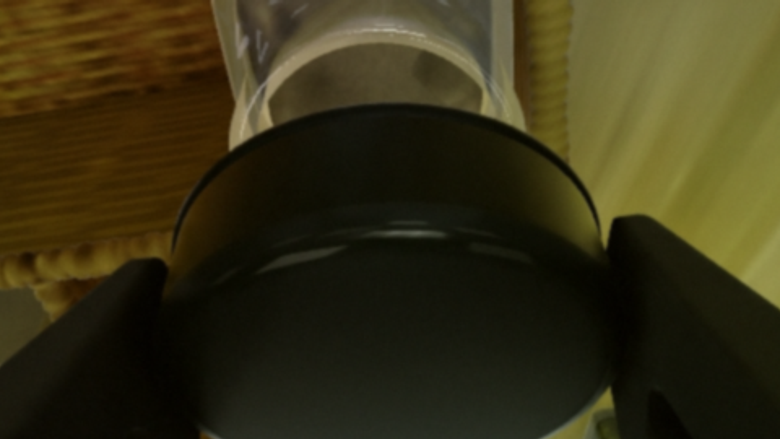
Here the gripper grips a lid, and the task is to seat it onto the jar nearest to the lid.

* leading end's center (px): (389, 273)
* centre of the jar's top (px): (380, 166)
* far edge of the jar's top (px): (387, 276)
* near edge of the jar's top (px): (370, 17)
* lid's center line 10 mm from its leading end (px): (393, 355)
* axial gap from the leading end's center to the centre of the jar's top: 18.3 mm
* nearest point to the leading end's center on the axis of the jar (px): (386, 262)
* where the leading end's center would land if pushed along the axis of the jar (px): (382, 176)
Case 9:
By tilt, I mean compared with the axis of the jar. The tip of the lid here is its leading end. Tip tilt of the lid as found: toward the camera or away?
As found, the tip is tilted 8° toward the camera.
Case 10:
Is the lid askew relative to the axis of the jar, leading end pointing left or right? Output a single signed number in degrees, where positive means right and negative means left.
1
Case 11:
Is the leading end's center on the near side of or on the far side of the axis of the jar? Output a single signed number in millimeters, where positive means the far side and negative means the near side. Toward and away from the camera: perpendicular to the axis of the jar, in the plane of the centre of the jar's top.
1.5
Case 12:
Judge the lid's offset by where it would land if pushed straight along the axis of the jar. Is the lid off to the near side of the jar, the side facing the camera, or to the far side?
far
